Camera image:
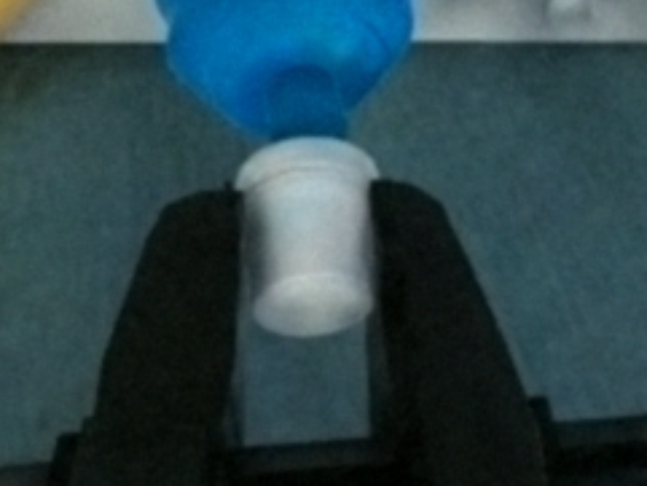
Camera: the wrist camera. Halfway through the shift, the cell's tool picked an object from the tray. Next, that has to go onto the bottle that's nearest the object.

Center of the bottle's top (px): x=309, y=136
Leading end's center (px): x=308, y=180
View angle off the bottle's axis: 49.0 deg
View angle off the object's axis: 53.1 deg
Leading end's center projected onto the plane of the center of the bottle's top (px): x=298, y=129
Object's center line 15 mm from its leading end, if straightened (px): x=321, y=254
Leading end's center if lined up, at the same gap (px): x=319, y=187
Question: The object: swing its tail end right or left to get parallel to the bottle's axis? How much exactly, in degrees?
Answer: Right, 6.2 deg
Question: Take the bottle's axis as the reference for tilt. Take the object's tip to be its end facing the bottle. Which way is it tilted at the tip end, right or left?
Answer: right
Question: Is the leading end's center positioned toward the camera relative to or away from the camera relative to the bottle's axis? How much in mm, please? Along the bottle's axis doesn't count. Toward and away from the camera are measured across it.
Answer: Toward, 3 mm
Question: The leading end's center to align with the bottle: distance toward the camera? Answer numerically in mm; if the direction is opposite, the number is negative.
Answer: -3
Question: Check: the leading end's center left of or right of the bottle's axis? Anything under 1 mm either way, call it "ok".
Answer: Left
